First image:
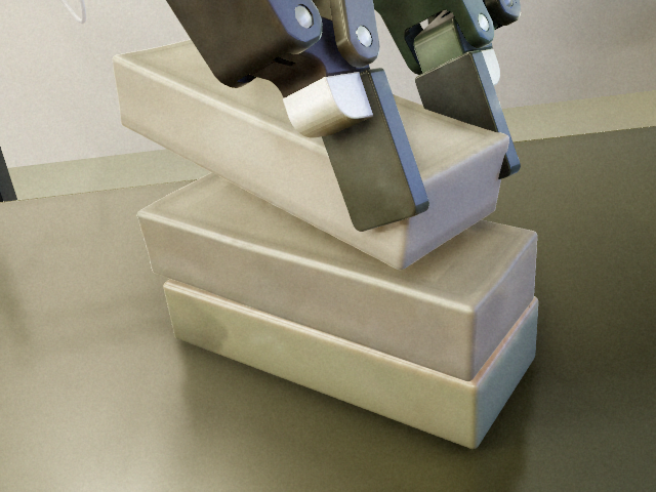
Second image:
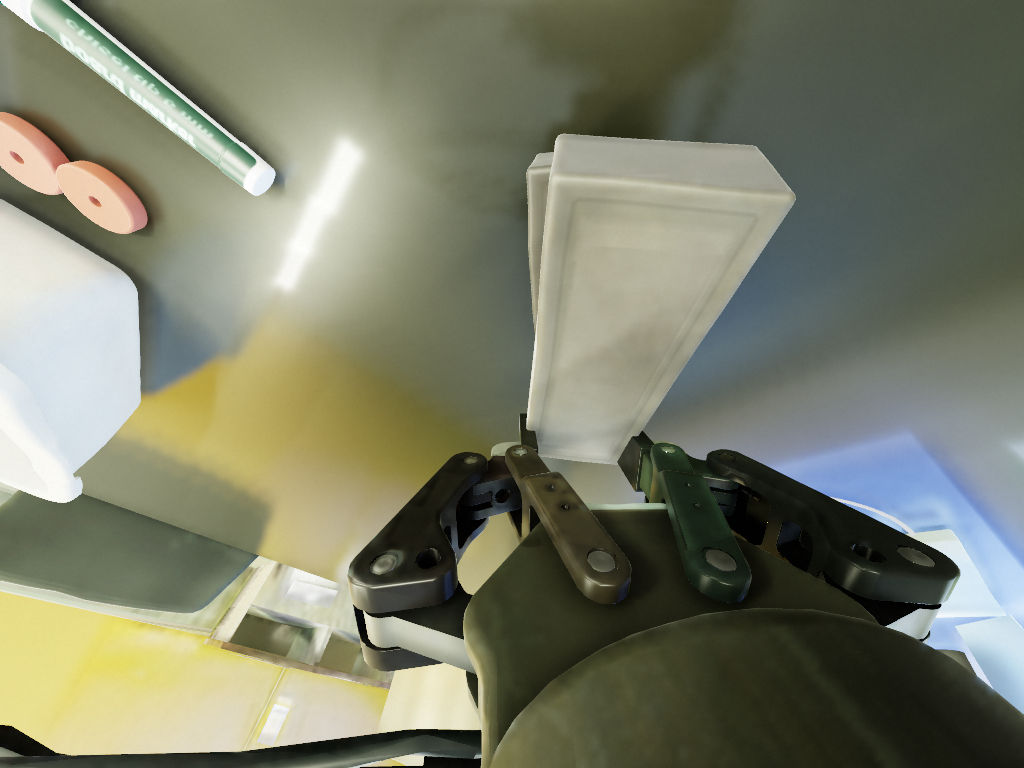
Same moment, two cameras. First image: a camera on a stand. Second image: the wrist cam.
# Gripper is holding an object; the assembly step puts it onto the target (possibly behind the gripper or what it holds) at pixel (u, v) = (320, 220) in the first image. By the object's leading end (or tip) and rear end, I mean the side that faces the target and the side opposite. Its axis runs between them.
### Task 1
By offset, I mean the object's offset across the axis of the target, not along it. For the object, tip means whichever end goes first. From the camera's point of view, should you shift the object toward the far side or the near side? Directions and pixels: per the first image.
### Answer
The near side
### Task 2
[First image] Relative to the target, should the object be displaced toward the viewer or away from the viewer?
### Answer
Toward the viewer
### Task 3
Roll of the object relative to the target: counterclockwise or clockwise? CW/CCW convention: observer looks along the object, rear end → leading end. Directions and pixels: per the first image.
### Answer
Clockwise
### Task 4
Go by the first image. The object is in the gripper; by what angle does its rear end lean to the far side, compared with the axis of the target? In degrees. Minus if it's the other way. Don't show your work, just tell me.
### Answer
-3.5
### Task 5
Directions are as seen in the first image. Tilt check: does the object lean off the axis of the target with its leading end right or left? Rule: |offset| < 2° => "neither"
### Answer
Left
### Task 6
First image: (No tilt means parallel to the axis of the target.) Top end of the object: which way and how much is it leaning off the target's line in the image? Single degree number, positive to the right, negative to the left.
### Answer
7.5°
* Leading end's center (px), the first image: [293, 166]
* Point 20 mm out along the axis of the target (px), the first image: [314, 165]
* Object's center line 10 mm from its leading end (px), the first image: [293, 138]
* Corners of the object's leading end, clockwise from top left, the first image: [119, 126], [221, 94], [497, 212], [400, 274]
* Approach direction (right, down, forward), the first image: [0.09, 0.87, 0.49]
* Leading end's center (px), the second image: [596, 331]
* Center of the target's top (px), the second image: [586, 331]
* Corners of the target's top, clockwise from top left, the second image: [521, 168], [680, 155], [624, 425], [539, 420]
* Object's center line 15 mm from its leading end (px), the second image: [598, 360]
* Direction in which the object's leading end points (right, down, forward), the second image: [0.11, -0.79, 0.60]
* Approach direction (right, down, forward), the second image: [0.16, -0.70, 0.70]
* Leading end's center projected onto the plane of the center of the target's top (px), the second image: [595, 309]
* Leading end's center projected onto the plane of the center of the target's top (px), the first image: [298, 210]
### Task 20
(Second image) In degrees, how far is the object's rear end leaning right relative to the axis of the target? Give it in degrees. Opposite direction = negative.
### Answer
1.3
